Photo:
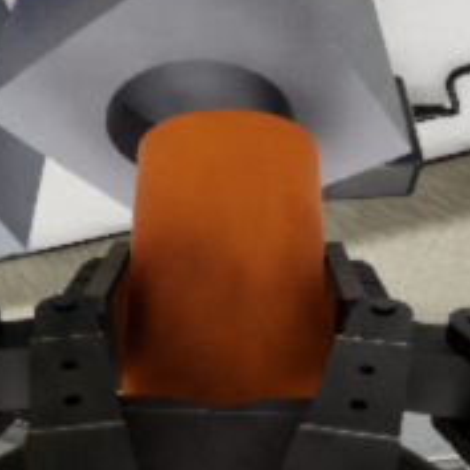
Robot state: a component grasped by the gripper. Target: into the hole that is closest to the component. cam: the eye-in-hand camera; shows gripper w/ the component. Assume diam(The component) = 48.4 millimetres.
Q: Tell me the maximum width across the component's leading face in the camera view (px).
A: 180 px
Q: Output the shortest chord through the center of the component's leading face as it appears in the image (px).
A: 83 px
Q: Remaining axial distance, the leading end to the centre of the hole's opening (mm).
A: 9.1 mm
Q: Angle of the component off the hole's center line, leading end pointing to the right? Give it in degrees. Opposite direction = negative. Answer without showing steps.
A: +1
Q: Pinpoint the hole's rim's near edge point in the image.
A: [199, 60]
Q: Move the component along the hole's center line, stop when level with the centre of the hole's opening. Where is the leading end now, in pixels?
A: [228, 128]
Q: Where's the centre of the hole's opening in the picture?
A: [199, 129]
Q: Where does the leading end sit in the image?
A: [228, 154]
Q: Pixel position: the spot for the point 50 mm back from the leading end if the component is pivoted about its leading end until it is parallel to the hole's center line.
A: [229, 331]
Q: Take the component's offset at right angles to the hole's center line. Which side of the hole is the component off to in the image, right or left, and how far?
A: Right, 8.0 mm
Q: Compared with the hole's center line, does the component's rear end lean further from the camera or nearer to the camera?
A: Further
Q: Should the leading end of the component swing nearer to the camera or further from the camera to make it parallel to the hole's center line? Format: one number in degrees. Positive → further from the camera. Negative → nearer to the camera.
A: +10
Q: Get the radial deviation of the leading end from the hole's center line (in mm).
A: 8.0 mm
